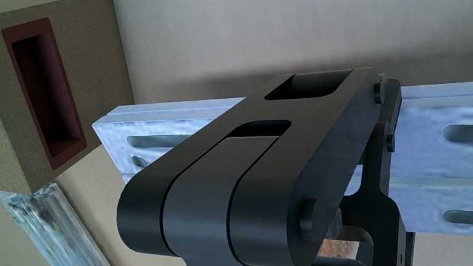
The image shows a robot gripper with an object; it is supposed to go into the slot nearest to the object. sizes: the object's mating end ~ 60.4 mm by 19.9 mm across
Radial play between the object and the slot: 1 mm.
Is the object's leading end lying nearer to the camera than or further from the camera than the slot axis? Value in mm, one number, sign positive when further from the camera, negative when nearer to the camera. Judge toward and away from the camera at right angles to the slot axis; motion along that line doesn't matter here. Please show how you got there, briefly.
Leading end at [131, 162], slot at [50, 97]
Gap along the axis ≈ 37.1 mm
Pushed straight in, it lands at [71, 152]
Its miss has a component of 31.8 px further from the camera
Scale that way ≈ 1.51 px/mm
Offset = 31.8 / 1.51 = 21.1 mm
Final answer: 21.1
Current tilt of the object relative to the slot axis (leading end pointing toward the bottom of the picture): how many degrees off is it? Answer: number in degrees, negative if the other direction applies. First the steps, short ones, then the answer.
Leading end at [131, 162]
50 mm back along its center line: [206, 162]
If it were straight, that would be at [216, 176]
The difference has a component of 13.4 px toward the top of the picture
At about 1.96 px/mm, that's 13.4 / 1.96 = 6.8 mm
Its tail end leans asin(6.8 / 50) = 8° that way, so its leading end points toward the bottom of the picture
Final answer: 8
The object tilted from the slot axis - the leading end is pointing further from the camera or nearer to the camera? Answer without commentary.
further
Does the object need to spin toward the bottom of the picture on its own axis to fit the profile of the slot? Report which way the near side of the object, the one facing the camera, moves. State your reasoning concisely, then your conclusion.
Across its leading end, its midline runs from [104, 114] to [154, 203]
Matched to the slot, that would run from [107, 112] to [151, 205]
So it's rolled about 4° toward the bottom of the picture
Final answer: no
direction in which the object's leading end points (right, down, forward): [-0.94, 0.03, 0.35]
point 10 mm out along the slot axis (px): [67, 99]
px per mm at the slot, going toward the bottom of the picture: 1.9
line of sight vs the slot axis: 46°
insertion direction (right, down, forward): [-0.98, -0.14, 0.15]
